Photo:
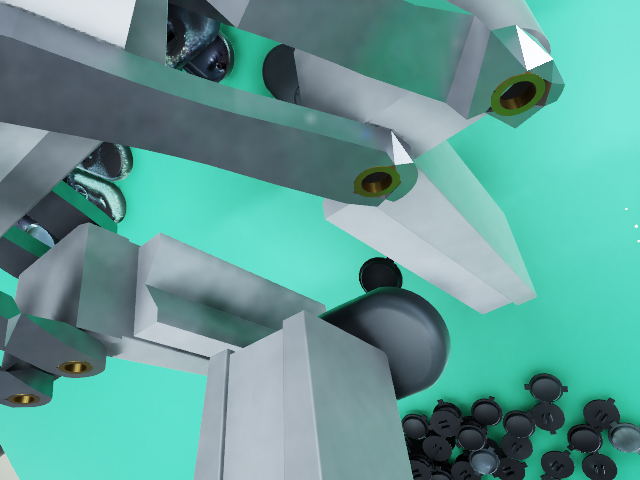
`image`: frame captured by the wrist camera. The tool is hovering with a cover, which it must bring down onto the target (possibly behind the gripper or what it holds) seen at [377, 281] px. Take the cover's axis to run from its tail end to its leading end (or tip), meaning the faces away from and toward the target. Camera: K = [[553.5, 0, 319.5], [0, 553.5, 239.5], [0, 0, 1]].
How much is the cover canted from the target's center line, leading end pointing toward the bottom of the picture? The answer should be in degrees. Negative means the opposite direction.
0

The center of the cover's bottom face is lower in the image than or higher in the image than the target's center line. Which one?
Lower
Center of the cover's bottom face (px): (345, 359)
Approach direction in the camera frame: [0.39, -0.28, 0.88]
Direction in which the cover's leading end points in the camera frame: [0.42, -0.27, 0.87]
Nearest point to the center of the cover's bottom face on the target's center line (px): (330, 336)
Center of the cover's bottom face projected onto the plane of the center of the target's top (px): (389, 299)
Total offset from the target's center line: 6 mm
